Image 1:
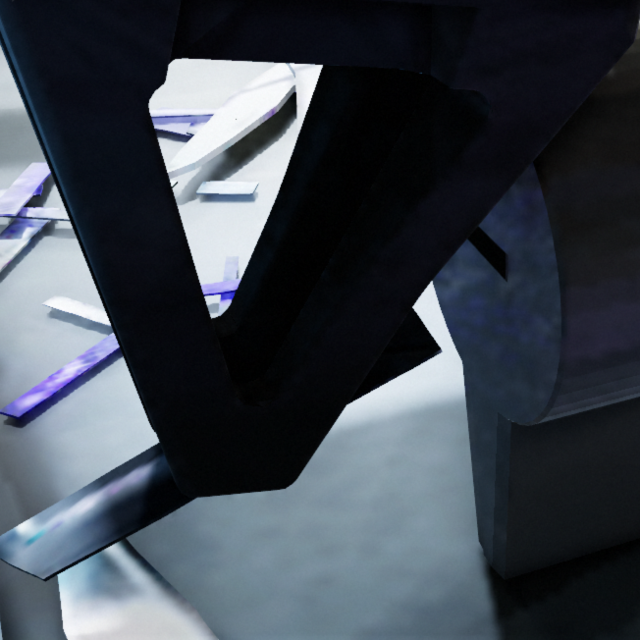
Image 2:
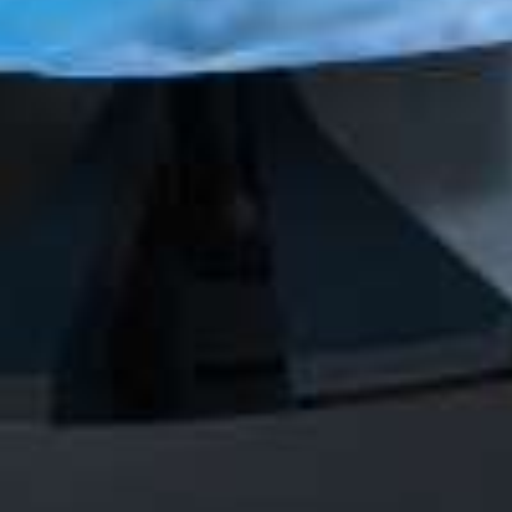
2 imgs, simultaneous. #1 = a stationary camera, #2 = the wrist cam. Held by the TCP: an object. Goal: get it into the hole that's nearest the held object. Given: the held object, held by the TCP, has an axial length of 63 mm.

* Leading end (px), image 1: [424, 323]
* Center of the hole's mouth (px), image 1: [480, 240]
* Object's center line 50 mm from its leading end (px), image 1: [85, 520]
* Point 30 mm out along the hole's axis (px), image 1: [259, 286]
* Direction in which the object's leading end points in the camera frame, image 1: [0.85, -0.50, 0.20]
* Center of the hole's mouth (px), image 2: [249, 370]
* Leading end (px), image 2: [236, 282]
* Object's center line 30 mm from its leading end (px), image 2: [213, 89]
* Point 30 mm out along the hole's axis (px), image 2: [222, 218]
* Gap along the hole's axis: 8.7 mm
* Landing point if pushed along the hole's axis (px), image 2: [243, 322]
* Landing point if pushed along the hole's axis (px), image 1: [484, 310]

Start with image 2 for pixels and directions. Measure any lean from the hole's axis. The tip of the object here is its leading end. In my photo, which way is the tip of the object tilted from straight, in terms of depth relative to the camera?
Toward the camera

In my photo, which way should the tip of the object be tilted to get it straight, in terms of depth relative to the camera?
Away from the camera

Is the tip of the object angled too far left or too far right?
Too far left

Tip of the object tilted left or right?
Left

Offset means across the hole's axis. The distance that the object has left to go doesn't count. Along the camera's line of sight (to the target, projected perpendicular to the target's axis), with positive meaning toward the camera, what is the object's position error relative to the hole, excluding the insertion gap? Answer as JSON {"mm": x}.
{"mm": -10.3}

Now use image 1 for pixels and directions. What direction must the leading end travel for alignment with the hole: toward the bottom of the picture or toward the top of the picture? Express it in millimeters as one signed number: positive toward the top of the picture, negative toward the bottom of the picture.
9.3

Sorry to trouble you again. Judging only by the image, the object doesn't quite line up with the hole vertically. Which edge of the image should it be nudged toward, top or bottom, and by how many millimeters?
Top, 9.3 mm
